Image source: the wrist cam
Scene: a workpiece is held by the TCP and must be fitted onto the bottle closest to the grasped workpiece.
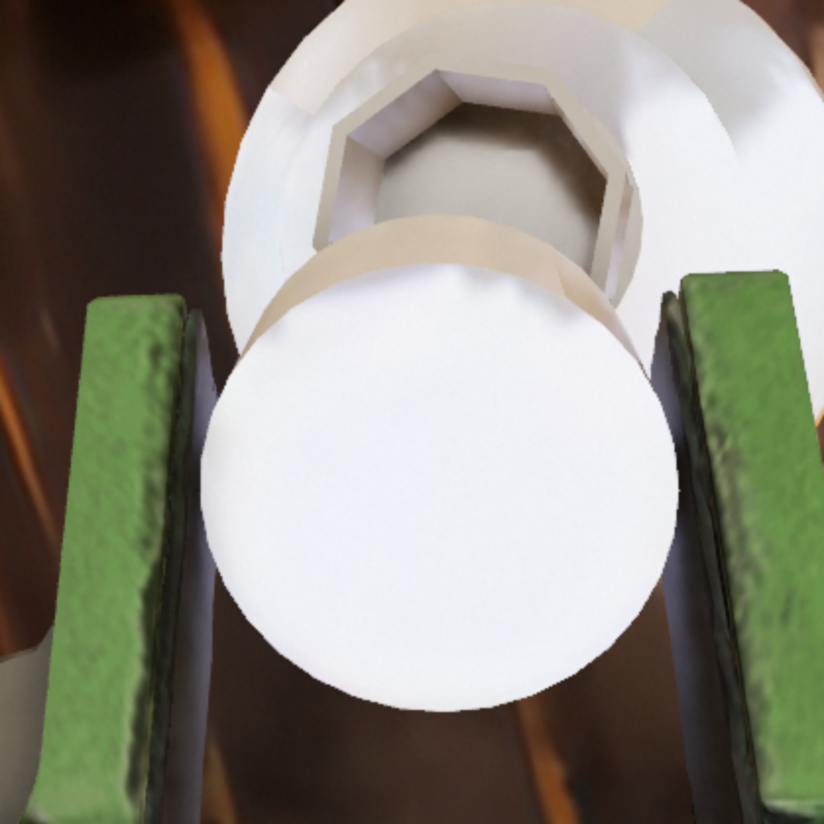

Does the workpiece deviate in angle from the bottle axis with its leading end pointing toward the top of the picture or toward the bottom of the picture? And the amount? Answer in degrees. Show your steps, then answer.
Leading end at (438, 414)
20 mm back along its center line: (436, 504)
If it were straight, that would be at (390, 426)
The difference has a component of 77.9 px toward the bottom of the picture
At about 14.71 px/mm, that's 77.9 / 14.71 = 5.3 mm
Its back end leans asin(5.3 / 20) = 15° that way, so its leading end points toward the top of the picture
Final answer: Up, 15°

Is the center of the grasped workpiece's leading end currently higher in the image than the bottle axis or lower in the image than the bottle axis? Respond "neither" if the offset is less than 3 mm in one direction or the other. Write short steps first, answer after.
Leading end at (438, 414), bottle at (464, 209)
Gap along the axis ≈ 6.5 mm
Pushed straight on, it lands at (450, 411)
Its miss has a component of 201.7 px toward the bottom of the picture
Scale that way ≈ 11.68 px/mm
Offset = 201.7 / 11.68 = 17.3 mm
Final answer: Lower

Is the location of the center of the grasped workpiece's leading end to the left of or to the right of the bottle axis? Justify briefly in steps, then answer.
Leading end at (438, 414), bottle at (464, 209)
Gap along the axis ≈ 6.5 mm
Pushed straight on, it lands at (450, 411)
Its miss has a component of 14.6 px left
Scale that way ≈ 11.6 px/mm
Offset = 14.6 / 11.6 = 1.3 mm
Final answer: Left

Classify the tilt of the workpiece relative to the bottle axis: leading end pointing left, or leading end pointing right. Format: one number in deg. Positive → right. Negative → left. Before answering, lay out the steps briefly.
Leading end at (438, 414)
20 mm back along its center line: (436, 504)
If it were straight, that would be at (390, 426)
The difference has a component of 42.7 px right
At about 14.47 px/mm, that's 42.7 / 14.47 = 3.0 mm
Its back end leans asin(3.0 / 20) = 9° that way, so its leading end points left
Final answer: -9

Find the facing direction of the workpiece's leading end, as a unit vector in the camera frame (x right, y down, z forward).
[0.08, -0.25, 0.97]

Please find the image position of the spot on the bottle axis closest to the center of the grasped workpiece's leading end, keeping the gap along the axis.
(453, 201)
